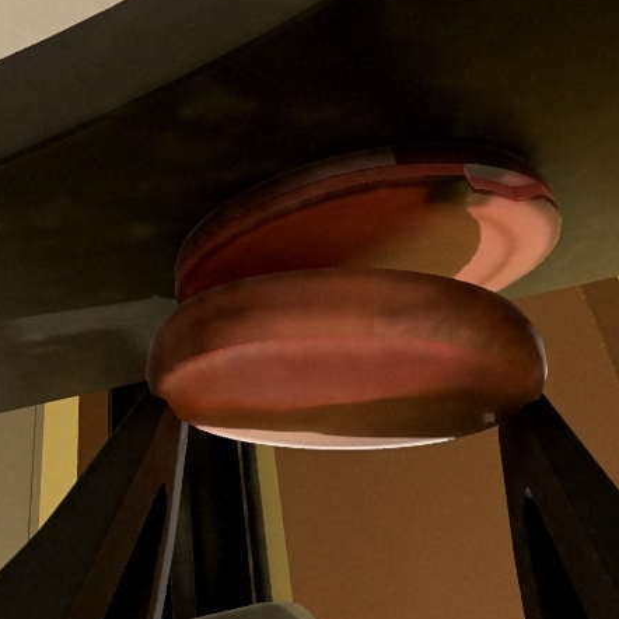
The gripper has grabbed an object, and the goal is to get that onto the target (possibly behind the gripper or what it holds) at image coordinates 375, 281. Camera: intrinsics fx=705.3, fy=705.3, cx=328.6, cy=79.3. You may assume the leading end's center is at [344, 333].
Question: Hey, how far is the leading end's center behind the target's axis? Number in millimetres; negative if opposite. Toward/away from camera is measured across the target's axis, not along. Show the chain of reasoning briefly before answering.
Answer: Leading end at [344, 333], target at [375, 281]
Gap along the axis ≈ 8.7 mm
Pushed straight on, it lands at [333, 279]
Its miss has a component of 11.3 px toward the viewer
Scale that way ≈ 2.18 px/mm
Offset = 11.3 / 2.18 = 5.2 mm
So: -5.2

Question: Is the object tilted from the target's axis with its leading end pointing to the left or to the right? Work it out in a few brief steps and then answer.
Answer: Leading end at [344, 333]
10 mm back along its center line: [344, 401]
If it were straight, that would be at [357, 401]
The difference has a component of 12.9 px to the left
At about 6.87 px/mm, that's 12.9 / 6.87 = 1.9 mm
Its rear end leans asin(1.9 / 10) = 11° that way, so its leading end points to the right
So: right

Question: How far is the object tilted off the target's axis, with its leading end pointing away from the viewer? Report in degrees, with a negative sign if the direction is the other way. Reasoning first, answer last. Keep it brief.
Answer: If it were straight, the object would be seen about 73° from end-on
It's seen about 70° from end-on
Its rear end leans 73 - 70 = 3° toward the viewer, so its leading end points away from the viewer
So: +3
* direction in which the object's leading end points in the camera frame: [0.01, -0.77, 0.64]
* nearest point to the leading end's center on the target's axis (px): [387, 333]
